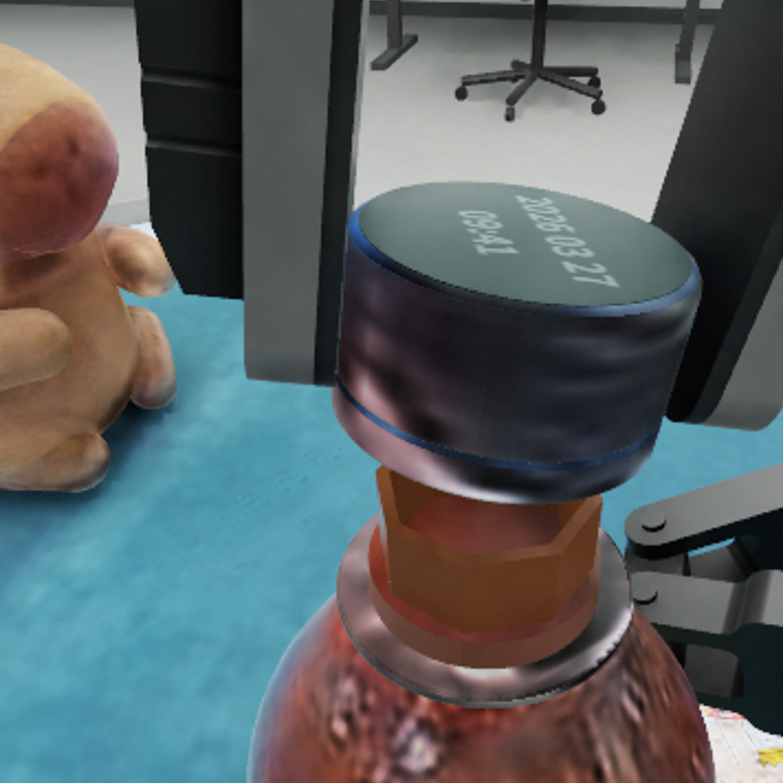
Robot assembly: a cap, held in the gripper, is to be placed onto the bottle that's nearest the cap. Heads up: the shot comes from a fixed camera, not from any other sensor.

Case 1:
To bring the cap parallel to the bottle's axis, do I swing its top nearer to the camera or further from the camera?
Nearer

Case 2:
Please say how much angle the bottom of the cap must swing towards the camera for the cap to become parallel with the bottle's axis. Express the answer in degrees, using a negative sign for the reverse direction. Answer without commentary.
-4

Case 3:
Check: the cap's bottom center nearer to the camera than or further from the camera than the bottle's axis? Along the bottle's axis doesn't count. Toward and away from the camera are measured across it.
Nearer

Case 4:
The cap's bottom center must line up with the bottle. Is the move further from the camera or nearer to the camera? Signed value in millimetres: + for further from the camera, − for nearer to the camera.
4

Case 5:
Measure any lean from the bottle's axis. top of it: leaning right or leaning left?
right

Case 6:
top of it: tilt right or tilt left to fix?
left
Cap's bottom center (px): (492, 404)
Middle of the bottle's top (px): (485, 483)
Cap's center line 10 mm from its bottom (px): (511, 300)
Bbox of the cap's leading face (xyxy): [331, 331, 653, 505]
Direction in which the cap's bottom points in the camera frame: [-0.11, 0.81, 0.57]
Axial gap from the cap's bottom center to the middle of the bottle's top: 12 mm
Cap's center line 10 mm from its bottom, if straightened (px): (497, 303)
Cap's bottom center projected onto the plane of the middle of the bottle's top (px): (487, 508)
